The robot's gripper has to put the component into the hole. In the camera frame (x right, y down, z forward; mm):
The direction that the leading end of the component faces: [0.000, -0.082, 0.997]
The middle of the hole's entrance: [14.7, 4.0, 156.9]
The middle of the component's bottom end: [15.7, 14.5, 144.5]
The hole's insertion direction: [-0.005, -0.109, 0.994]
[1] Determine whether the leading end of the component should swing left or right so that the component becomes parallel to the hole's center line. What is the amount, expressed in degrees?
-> 0 deg
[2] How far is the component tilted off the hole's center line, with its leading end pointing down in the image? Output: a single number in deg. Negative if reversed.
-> +2
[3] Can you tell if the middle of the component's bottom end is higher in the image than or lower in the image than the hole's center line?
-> lower
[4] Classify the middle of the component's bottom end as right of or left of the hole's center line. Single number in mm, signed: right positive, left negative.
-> +1
